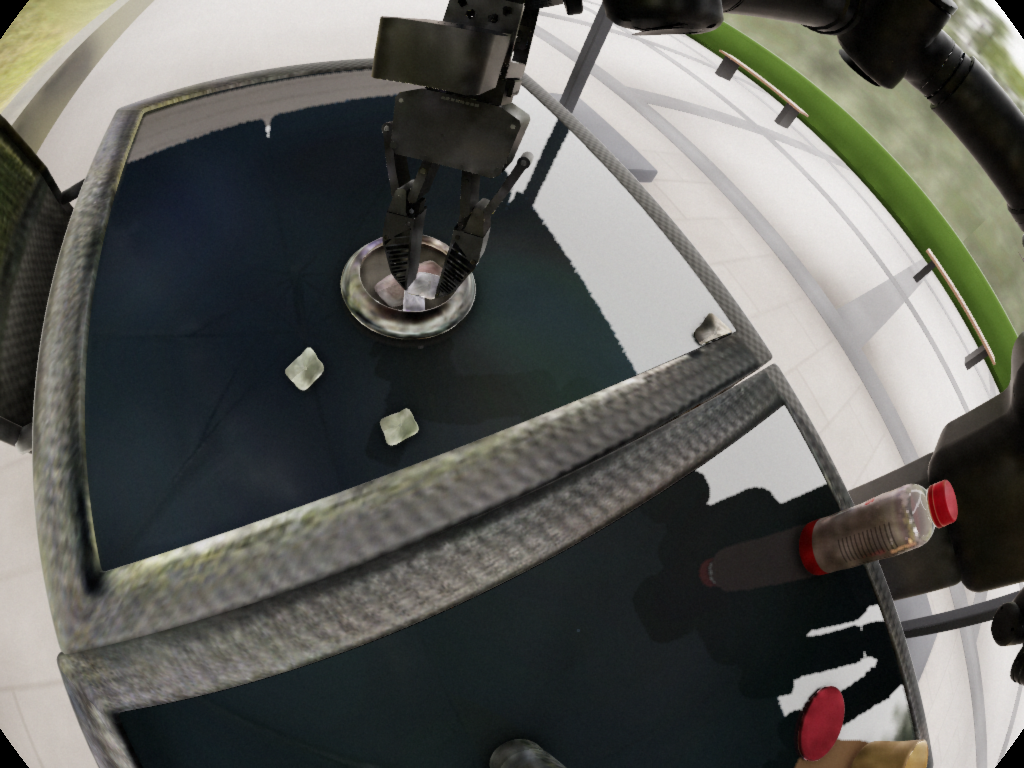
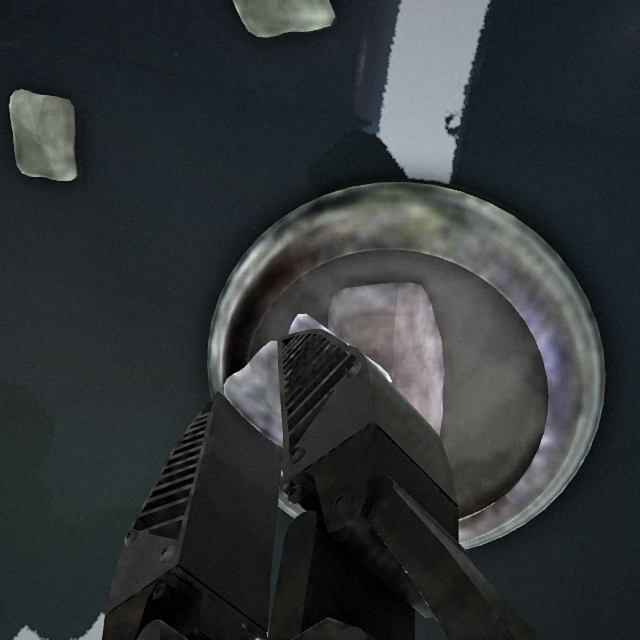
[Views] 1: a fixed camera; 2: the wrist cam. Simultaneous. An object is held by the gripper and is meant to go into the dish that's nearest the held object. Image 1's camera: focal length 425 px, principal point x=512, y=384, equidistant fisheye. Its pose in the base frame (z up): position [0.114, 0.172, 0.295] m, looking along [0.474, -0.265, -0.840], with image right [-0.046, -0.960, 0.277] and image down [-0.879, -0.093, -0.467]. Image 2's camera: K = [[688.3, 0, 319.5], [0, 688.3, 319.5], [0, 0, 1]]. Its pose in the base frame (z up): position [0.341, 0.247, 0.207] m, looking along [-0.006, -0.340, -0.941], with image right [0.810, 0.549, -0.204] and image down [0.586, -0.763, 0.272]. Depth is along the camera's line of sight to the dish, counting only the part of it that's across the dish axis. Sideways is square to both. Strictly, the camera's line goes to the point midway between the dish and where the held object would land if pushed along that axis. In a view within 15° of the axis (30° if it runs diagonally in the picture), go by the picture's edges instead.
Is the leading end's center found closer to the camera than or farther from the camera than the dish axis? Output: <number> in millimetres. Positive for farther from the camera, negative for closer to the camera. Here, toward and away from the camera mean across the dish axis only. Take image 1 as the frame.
-25.0

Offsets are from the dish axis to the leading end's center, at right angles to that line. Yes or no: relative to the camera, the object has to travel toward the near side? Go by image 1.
No

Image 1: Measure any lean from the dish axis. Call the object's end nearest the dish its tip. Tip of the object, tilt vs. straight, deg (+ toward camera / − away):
8°

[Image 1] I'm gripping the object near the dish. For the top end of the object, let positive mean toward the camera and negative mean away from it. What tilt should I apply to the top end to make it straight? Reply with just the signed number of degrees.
8

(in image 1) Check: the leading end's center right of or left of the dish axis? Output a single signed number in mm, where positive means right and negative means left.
+15.2

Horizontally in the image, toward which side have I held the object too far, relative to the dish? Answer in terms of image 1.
The right.
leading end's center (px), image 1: x=426, y=286
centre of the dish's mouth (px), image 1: x=410, y=270
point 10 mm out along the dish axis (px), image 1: x=411, y=262
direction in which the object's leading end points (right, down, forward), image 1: [-0.25, 0.59, 0.77]
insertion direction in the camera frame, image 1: [-0.28, 0.47, 0.84]
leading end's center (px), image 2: x=282, y=398
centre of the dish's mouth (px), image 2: x=389, y=400
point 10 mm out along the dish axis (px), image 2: x=385, y=413
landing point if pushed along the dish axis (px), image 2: x=291, y=384
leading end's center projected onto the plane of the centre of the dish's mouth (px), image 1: x=424, y=294

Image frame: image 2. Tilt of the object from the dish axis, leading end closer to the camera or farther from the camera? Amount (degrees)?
0 deg

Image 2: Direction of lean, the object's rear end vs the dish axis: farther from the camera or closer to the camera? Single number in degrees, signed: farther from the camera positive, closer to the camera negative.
0
